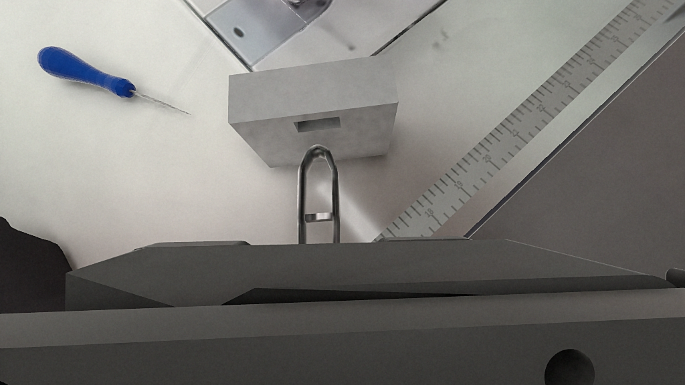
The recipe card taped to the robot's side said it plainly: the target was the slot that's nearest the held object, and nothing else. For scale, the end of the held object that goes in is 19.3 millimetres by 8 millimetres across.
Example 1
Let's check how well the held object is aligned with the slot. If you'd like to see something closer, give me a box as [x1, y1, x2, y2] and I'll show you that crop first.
[230, 110, 400, 280]
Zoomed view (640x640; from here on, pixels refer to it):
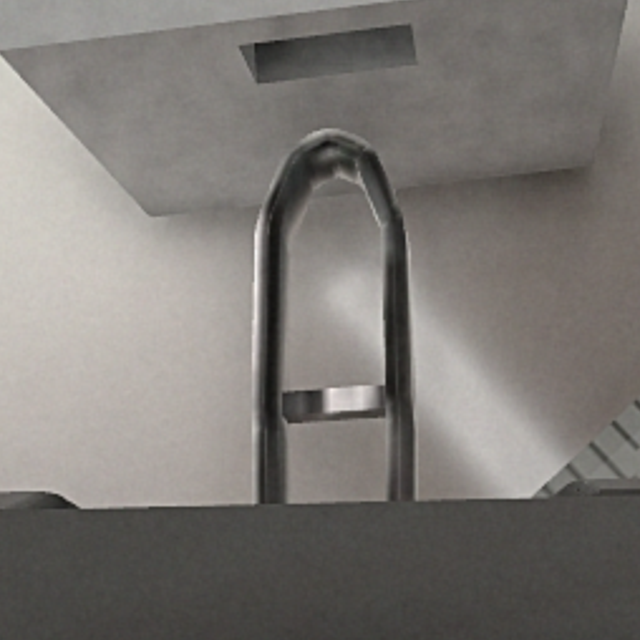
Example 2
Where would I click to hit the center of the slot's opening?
(330, 55)
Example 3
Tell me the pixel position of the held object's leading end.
(334, 143)
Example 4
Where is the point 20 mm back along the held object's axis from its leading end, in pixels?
(332, 276)
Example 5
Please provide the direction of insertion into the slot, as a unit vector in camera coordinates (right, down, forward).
[-0.10, -0.96, 0.27]
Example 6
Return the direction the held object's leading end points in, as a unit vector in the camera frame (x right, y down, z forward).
[-0.02, -0.93, 0.38]
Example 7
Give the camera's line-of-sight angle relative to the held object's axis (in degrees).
58.9
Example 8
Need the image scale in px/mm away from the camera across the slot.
4.0
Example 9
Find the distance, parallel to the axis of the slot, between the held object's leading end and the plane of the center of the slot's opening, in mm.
7 mm
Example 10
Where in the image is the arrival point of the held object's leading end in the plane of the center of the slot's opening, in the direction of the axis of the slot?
(330, 99)
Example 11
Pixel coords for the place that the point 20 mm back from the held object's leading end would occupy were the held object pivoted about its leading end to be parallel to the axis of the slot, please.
(345, 282)
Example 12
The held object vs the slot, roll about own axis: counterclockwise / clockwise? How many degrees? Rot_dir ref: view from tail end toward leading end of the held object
0.5 deg counterclockwise
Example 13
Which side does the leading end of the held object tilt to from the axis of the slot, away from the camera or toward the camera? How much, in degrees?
6.2 deg away
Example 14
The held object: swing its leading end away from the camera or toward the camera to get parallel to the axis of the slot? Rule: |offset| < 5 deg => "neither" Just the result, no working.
Toward
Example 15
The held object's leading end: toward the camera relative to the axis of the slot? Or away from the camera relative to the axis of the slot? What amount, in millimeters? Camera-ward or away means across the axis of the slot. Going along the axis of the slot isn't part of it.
12 mm away
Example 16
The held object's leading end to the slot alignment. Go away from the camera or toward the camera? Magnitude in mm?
12 mm toward
